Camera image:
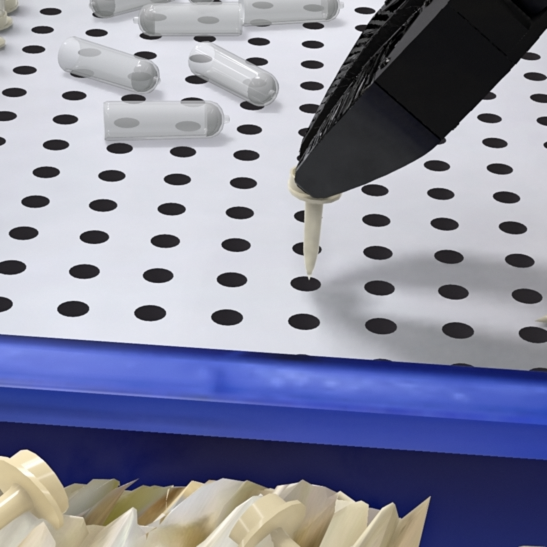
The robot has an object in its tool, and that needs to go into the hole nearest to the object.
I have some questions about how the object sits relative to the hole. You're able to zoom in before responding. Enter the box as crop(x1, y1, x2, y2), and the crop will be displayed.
crop(260, 190, 410, 340)
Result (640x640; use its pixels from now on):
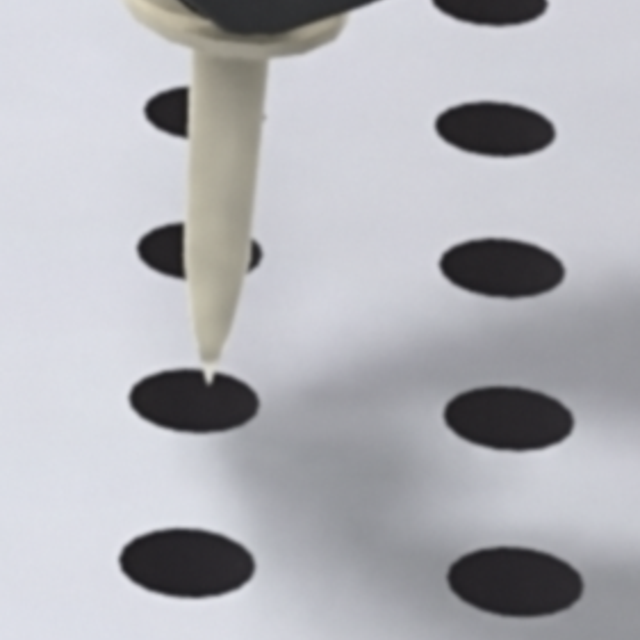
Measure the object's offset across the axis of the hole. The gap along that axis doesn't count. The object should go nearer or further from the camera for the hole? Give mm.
Further, 2.5 mm.
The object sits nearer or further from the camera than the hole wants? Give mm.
Nearer, 2.5 mm.
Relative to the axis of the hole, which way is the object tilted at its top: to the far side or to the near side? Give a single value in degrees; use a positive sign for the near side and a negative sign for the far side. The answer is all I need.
-3
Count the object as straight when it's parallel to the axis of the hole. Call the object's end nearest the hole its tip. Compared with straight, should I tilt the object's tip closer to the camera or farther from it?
Farther from the camera.
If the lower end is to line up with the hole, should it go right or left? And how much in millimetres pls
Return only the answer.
left, 1.0 mm
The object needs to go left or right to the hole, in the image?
Left
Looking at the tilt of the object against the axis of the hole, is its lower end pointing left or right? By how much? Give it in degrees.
0°
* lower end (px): [208, 386]
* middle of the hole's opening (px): [194, 400]
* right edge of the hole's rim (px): [260, 405]
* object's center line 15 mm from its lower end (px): [220, 208]
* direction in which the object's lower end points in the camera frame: [-0.05, 0.90, 0.44]
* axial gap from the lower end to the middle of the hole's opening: 2.8 mm
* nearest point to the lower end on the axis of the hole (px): [196, 369]
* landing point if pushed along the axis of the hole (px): [206, 417]
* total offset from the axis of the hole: 2.7 mm
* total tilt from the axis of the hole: 3°
